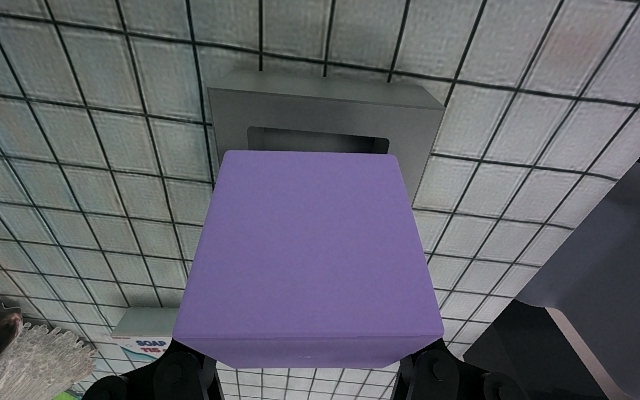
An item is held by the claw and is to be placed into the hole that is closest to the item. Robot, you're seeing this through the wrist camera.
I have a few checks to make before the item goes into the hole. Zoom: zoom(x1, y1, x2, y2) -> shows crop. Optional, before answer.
zoom(110, 0, 480, 370)
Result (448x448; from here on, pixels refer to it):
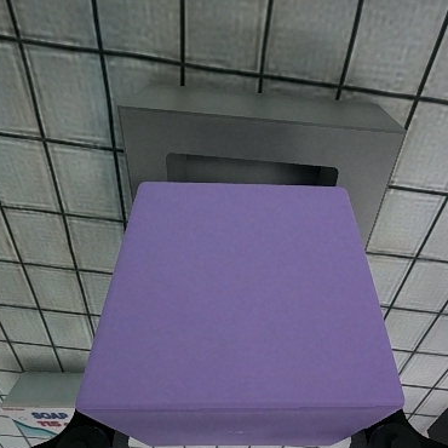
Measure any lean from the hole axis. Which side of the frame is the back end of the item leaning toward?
Right
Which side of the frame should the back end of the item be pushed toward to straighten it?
Left
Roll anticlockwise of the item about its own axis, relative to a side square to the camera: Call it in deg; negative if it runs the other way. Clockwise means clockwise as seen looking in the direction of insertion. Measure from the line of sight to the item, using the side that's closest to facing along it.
-1
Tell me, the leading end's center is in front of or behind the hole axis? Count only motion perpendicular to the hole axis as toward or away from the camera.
In front
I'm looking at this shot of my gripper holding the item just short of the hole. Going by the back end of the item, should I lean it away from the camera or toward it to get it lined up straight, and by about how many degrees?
Toward the camera, 16°
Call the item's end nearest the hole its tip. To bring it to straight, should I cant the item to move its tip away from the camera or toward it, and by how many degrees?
Tip away from the camera, 16°
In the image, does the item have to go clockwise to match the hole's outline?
Yes.
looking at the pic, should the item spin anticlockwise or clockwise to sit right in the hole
clockwise
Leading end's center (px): (244, 244)
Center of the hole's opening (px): (247, 231)
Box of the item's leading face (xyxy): [137, 178, 351, 287]
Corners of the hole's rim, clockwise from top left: (165, 152), (340, 167), (310, 292), (175, 281)
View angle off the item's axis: 53°
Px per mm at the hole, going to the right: 2.1
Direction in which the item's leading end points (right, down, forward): [-0.01, -0.79, 0.61]
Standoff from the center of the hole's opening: 18 mm
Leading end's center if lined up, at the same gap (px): (245, 255)
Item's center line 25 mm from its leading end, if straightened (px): (239, 286)
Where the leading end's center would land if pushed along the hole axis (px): (246, 221)
